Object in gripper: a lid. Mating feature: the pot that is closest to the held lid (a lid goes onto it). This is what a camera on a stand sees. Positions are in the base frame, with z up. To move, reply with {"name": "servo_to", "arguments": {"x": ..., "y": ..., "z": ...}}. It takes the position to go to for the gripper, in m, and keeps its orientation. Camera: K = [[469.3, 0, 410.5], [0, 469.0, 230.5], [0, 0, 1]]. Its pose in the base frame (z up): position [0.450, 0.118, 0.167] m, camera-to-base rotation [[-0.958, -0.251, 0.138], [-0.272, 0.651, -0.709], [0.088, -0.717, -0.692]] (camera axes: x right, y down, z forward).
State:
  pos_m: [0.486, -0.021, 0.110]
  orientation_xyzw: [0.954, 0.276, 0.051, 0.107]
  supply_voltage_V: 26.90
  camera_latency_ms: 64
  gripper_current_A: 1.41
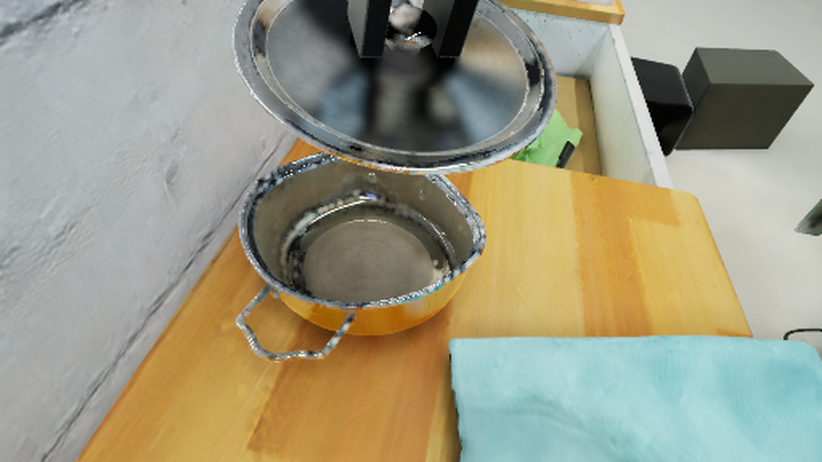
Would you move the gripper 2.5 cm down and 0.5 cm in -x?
{"name": "servo_to", "arguments": {"x": 0.481, "y": -0.021, "z": 0.085}}
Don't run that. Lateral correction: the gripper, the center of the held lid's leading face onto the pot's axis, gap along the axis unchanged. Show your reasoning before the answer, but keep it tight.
Now at [0.486, -0.021, 0.110]
Move by [0.012, -0.003, 0.000]
x: 0.486 + 0.012 = 0.498
y: -0.021 - 0.003 = -0.024
z: 0.110 + 0.000 = 0.110
Answer: {"name": "servo_to", "arguments": {"x": 0.498, "y": -0.024, "z": 0.110}}
